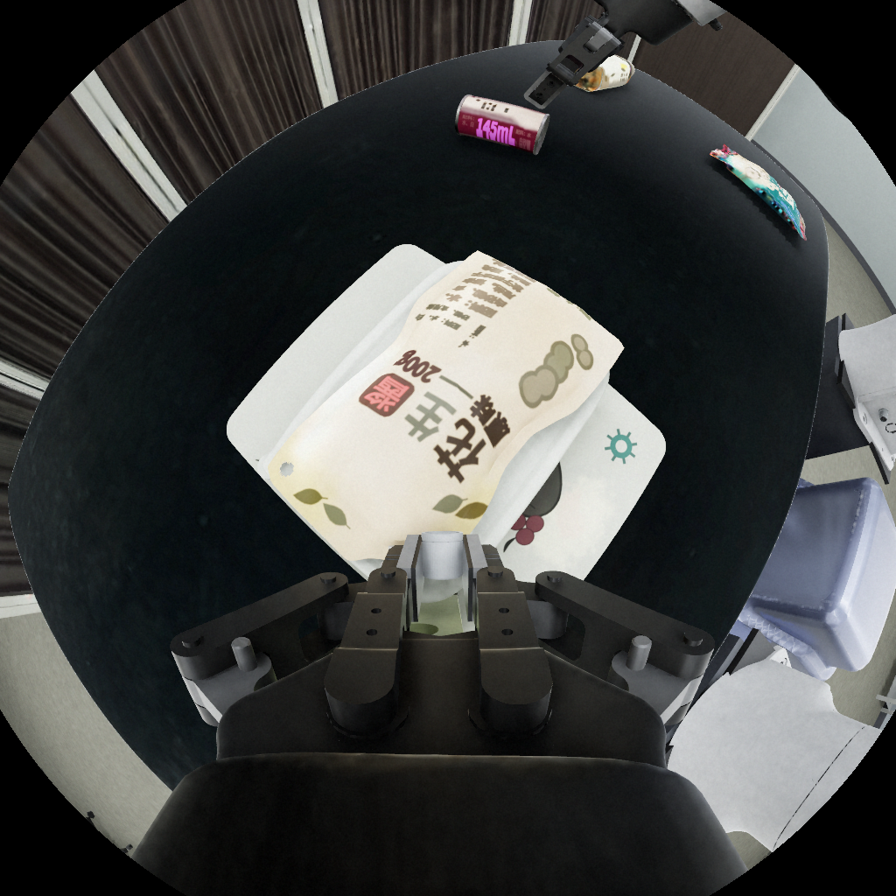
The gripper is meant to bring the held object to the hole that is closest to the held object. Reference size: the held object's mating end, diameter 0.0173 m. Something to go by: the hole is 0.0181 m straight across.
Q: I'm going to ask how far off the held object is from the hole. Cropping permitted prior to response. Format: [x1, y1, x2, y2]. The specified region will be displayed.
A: [360, 510, 540, 690]
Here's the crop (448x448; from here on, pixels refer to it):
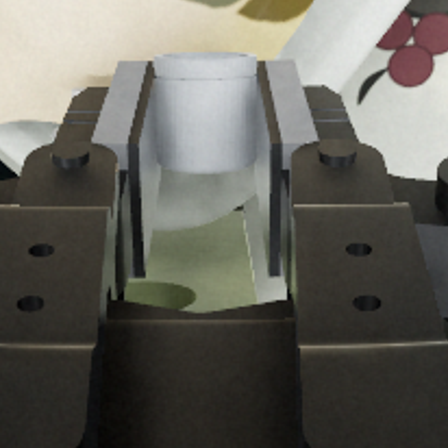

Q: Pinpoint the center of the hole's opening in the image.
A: (145, 296)

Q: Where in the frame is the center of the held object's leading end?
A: (206, 165)

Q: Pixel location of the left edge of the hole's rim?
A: (94, 296)

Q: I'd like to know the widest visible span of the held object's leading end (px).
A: 100

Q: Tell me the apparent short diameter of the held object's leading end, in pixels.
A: 19

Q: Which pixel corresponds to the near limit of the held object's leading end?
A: (208, 175)

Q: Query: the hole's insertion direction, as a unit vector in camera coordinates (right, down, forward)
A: [0.01, 0.98, -0.18]

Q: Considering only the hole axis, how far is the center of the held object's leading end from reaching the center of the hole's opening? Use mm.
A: 25.2 mm

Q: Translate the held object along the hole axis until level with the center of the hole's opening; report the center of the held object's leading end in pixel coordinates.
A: (208, 303)

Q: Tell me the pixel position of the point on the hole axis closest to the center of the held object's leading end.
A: (142, 161)

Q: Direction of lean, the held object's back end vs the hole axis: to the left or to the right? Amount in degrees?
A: 0.0°

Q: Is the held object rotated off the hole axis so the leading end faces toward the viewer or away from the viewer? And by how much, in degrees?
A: 0.6° away

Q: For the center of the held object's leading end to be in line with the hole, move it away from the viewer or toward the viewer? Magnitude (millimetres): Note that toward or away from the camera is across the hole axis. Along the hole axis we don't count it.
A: 4.0 mm away

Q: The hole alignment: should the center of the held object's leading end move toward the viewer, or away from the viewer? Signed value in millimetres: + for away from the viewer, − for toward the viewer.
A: 4.0
